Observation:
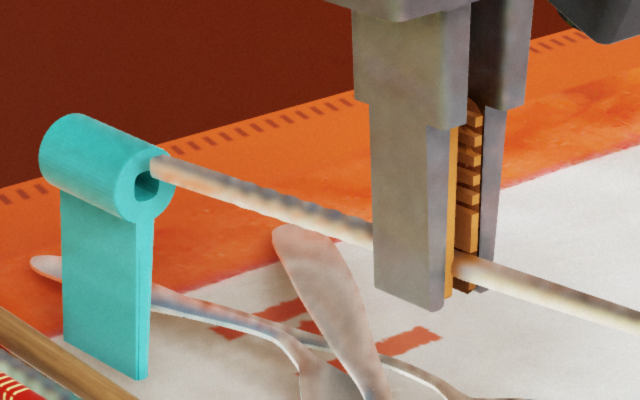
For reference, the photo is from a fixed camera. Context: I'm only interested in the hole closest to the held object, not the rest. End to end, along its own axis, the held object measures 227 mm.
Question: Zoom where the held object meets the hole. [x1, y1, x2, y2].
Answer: [110, 90, 240, 220]
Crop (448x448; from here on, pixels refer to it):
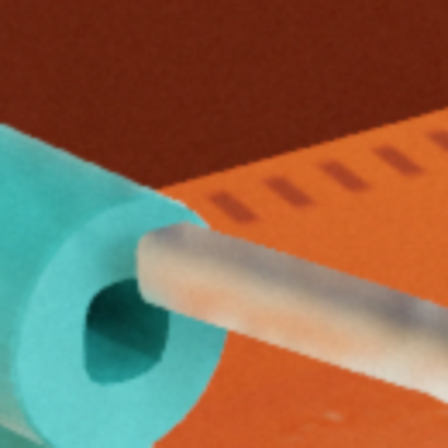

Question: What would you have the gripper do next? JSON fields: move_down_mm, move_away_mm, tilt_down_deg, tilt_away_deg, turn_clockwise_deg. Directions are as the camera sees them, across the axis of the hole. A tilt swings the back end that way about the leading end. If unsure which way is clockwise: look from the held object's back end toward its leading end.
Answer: {"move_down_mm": 5.2, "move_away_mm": 4.8, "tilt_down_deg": 4, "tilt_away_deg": 3, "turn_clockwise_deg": 0}

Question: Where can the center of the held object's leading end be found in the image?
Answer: (162,260)

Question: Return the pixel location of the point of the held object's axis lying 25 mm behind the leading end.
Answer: (409,341)

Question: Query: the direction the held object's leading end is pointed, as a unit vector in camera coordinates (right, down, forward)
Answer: [-0.68, -0.22, 0.70]

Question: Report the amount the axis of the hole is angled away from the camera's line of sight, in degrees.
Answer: 43.6 degrees

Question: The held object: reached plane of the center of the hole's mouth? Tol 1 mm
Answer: No

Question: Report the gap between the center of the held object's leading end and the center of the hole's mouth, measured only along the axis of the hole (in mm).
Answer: 5 mm

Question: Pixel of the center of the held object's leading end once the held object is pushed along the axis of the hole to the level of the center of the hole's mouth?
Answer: (110,237)
